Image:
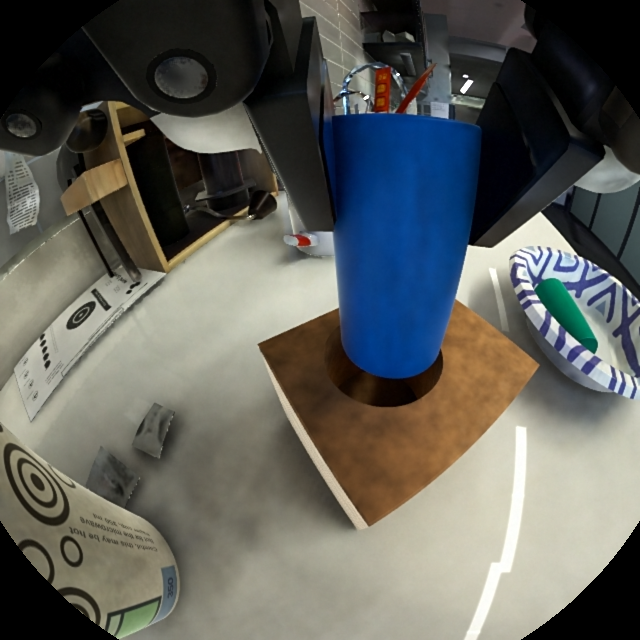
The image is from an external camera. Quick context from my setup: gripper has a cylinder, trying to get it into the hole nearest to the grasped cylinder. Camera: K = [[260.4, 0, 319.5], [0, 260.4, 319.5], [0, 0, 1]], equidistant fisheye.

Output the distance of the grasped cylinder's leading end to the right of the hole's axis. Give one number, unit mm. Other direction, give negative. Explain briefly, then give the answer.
Leading end at (390, 338), hole at (384, 352)
Gap along the axis ≈ 2.3 mm
Pushed straight in, it lands at (390, 343)
Its miss has a component of 4.4 px to the right
Scale that way ≈ 3.24 px/mm
Offset = 4.4 / 3.24 = 1.4 mm
=> +1.4
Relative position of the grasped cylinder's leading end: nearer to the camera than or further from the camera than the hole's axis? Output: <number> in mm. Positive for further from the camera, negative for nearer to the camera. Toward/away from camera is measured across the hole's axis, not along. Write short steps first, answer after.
Leading end at (390, 338), hole at (384, 352)
Gap along the axis ≈ 2.3 mm
Pushed straight in, it lands at (390, 343)
Its miss has a component of 10.2 px further from the camera
Scale that way ≈ 2.46 px/mm
Offset = 10.2 / 2.46 = 4.1 mm
=> +4.1
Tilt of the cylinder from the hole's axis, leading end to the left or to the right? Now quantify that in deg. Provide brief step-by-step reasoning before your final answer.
Leading end at (390, 338)
50 mm back along its center line: (405, 162)
If it were straight, that would be at (406, 163)
The difference has a component of 1.2 px to the left
At about 4.96 px/mm, that's 1.2 / 4.96 = 0.2 mm
Its back end leans asin(0.2 / 50) = 0° that way
=> 0°
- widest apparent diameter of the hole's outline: 120 px
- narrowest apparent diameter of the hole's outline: 94 px
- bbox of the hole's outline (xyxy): [323, 312, 442, 407]
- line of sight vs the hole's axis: 40°
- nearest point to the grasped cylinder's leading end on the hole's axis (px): (384, 347)
